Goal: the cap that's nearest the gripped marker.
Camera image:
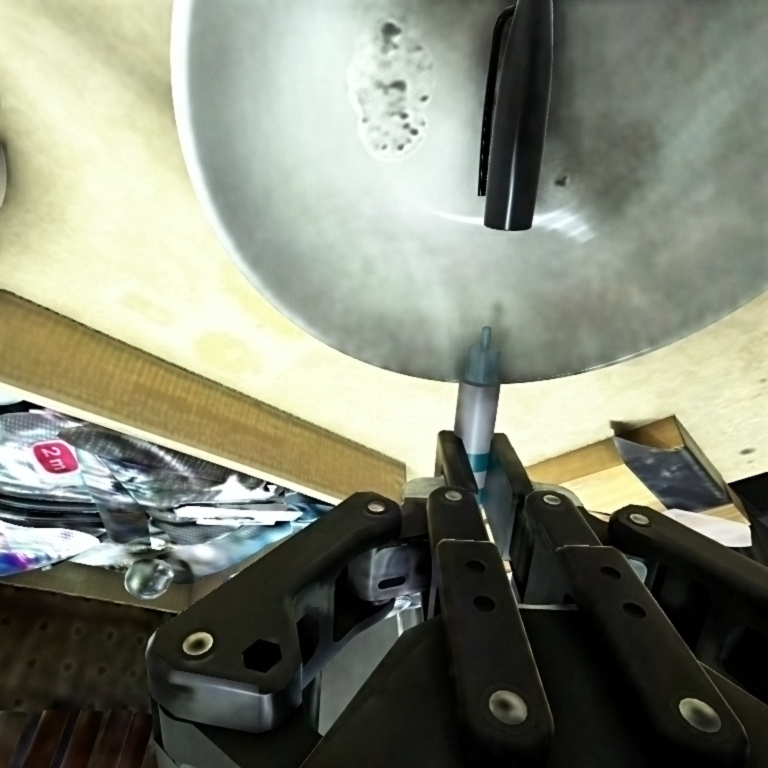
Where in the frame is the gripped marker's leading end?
(487, 325)
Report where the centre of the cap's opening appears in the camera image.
(507, 226)
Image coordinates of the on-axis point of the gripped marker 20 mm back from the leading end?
(479, 391)
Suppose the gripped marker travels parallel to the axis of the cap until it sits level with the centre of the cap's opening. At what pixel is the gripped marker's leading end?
(498, 224)
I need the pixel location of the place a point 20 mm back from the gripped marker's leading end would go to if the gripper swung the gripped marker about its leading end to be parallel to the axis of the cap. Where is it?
(480, 387)
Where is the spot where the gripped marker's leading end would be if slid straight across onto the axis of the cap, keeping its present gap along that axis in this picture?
(495, 328)
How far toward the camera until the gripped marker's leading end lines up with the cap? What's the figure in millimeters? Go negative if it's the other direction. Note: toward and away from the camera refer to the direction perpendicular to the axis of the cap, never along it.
1.8
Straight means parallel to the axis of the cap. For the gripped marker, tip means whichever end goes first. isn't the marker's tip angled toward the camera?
no
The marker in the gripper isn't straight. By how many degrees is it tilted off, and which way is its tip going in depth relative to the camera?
9°, tip away from the camera
